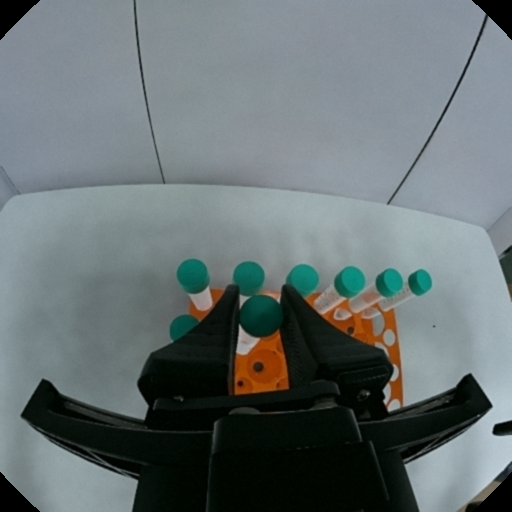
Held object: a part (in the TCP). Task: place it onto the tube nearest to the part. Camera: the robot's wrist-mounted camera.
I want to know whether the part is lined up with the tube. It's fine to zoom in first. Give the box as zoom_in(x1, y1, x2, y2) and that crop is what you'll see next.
zoom_in(220, 280, 320, 380)
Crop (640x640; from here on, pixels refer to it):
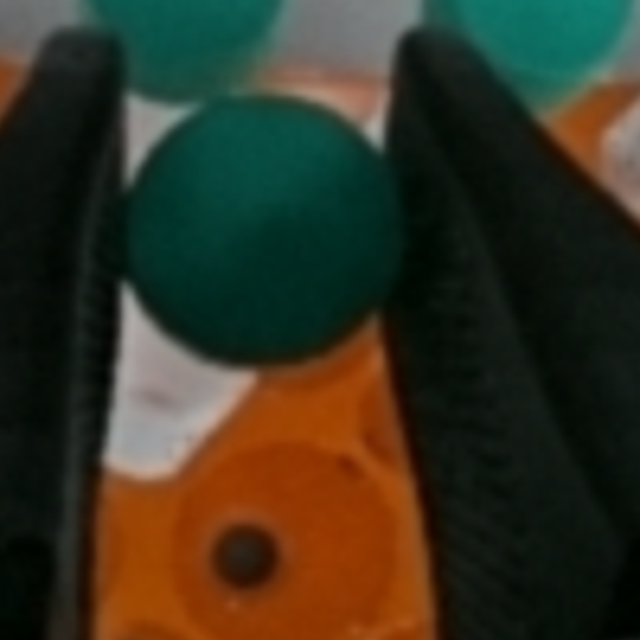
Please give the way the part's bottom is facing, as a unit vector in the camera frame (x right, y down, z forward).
[-0.03, 0.31, 0.95]
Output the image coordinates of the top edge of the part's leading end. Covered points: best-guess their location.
(258, 101)
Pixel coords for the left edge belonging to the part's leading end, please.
(119, 233)
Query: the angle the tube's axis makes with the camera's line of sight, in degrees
10°
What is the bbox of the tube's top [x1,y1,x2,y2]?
[86, 242, 268, 419]
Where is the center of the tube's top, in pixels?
(178, 329)
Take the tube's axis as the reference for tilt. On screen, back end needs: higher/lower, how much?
Higher, 10°
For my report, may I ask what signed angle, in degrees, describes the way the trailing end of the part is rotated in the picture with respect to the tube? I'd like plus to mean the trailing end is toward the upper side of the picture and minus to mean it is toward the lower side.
-10°
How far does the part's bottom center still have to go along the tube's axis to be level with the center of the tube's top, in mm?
Hard to tell from nearly end-on: probably 19 to 34 mm. A side view would help.
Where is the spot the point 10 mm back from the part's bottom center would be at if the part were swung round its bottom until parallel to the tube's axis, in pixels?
(274, 205)
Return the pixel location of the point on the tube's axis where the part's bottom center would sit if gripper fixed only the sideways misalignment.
(196, 284)
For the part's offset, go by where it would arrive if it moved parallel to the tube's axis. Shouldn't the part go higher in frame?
No
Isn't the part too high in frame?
Yes
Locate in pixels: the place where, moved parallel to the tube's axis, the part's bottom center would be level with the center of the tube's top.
(231, 288)
